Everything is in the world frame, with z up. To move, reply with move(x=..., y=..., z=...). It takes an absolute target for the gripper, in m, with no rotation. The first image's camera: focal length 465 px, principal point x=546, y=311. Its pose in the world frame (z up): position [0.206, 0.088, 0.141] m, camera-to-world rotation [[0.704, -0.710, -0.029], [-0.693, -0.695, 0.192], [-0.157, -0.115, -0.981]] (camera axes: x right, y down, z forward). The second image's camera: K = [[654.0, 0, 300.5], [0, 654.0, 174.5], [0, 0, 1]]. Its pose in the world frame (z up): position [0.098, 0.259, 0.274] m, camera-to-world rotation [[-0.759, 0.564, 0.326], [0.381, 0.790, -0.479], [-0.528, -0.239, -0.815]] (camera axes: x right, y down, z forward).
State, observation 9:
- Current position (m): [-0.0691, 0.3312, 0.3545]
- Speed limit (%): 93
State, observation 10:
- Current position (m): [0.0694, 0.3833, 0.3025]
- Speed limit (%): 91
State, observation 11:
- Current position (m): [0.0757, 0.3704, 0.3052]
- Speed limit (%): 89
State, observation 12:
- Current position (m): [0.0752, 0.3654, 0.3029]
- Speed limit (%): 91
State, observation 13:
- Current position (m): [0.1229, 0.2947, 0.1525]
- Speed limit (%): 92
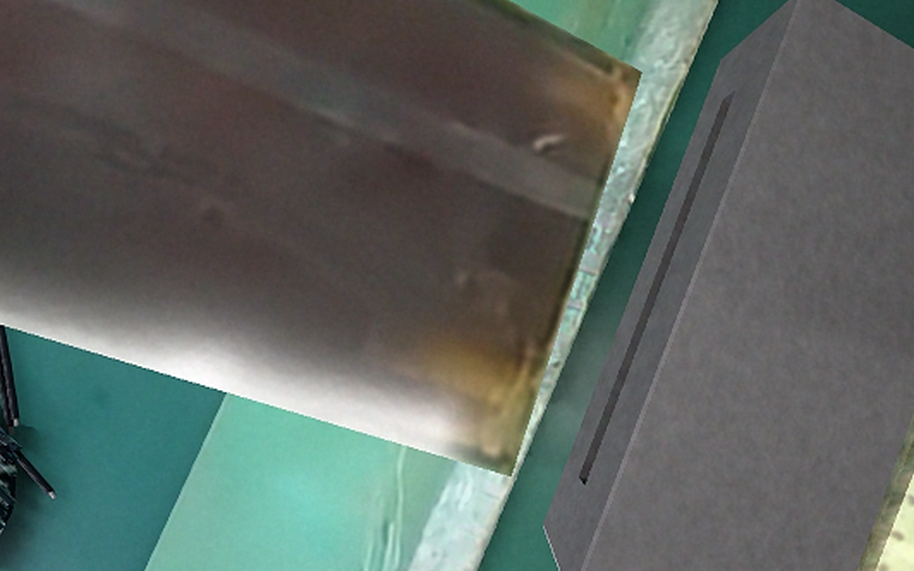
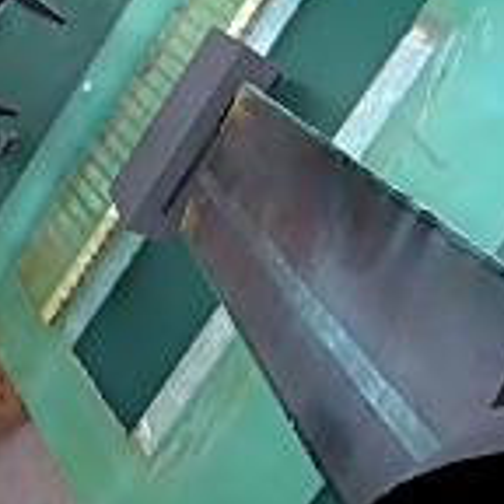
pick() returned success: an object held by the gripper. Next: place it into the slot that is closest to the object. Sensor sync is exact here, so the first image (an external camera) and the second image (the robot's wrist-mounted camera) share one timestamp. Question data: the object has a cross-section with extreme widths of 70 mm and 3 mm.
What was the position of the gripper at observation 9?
[-0.0691, 0.3312, 0.3545]
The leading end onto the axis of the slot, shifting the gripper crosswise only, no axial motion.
move(x=0.1237, y=0.2956, z=0.1512)
